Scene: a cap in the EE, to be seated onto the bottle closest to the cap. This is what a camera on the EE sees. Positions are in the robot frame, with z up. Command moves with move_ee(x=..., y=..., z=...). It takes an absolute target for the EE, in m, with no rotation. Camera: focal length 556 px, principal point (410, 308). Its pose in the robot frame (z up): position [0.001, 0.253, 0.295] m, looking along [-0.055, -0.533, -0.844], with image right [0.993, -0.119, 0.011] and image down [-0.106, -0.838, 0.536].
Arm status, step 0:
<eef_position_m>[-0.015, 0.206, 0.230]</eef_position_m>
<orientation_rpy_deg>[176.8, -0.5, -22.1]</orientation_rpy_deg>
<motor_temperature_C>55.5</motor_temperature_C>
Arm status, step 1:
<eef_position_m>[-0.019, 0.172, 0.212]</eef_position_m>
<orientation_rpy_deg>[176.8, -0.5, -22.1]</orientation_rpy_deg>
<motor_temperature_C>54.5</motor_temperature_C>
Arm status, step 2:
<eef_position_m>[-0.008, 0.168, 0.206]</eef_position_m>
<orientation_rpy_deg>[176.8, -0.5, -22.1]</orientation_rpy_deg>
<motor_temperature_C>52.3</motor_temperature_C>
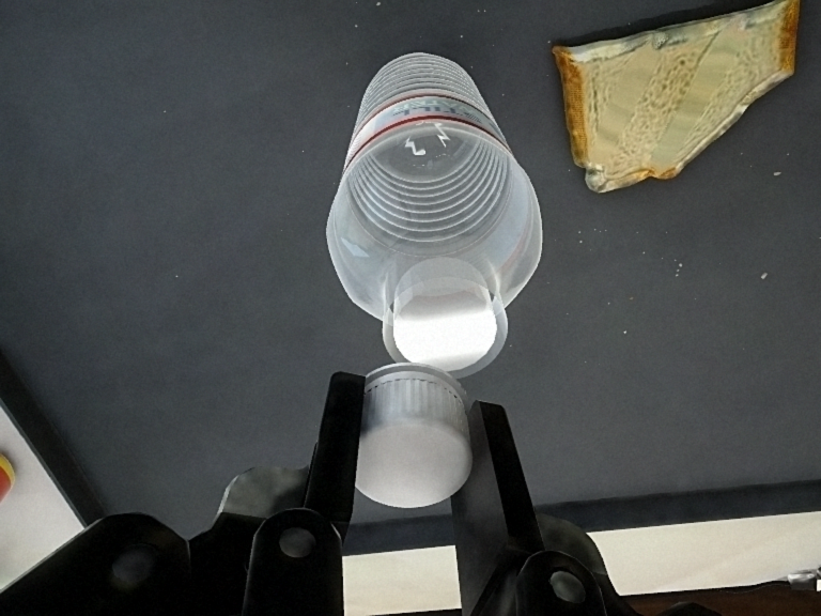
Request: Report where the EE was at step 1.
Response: [-0.019, 0.172, 0.212]
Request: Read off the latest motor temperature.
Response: 52.3 C
